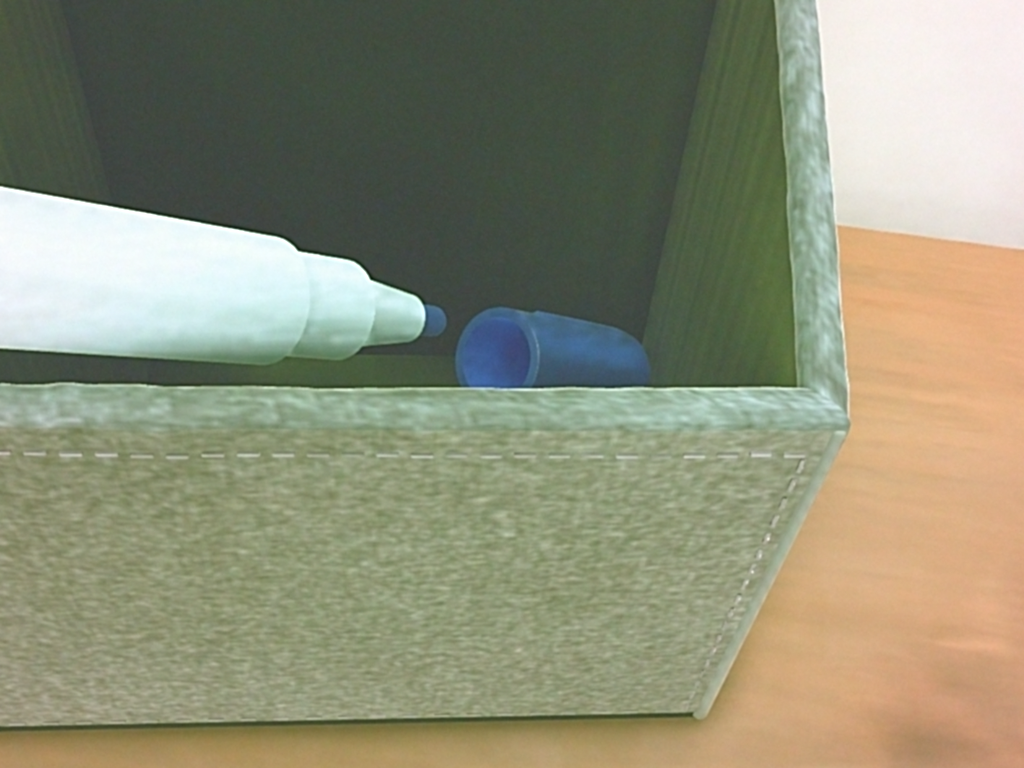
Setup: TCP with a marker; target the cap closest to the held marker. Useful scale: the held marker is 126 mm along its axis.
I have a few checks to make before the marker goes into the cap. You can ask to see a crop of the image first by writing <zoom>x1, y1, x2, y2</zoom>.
<zoom>250, 170, 700, 620</zoom>
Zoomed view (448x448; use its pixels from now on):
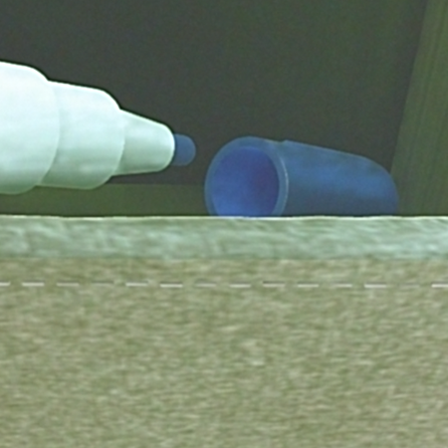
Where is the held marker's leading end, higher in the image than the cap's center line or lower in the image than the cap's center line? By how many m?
higher, 0.0040 m
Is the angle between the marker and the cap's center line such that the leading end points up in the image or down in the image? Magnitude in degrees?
up, 1.0°
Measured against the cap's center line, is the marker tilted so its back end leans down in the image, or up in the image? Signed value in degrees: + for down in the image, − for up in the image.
1.0
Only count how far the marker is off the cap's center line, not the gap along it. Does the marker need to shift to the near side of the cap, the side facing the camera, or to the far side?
far
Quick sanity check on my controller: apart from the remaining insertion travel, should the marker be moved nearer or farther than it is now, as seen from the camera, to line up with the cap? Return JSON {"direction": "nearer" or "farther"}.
{"direction": "farther"}
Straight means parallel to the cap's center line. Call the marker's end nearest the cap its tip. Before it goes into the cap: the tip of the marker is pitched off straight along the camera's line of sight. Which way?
Toward the lens
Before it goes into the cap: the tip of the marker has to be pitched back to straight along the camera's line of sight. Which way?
Away from the lens
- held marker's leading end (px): (187, 151)
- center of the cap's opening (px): (244, 188)
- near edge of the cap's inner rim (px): (279, 193)
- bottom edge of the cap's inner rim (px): (239, 229)
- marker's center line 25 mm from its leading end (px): (44, 133)
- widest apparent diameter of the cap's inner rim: 84 px
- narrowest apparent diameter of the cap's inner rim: 67 px
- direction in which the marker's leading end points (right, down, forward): [0.61, 0.04, 0.79]
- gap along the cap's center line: 0.0187 m
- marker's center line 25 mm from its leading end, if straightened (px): (52, 130)
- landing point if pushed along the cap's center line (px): (268, 163)
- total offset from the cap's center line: 0.0053 m
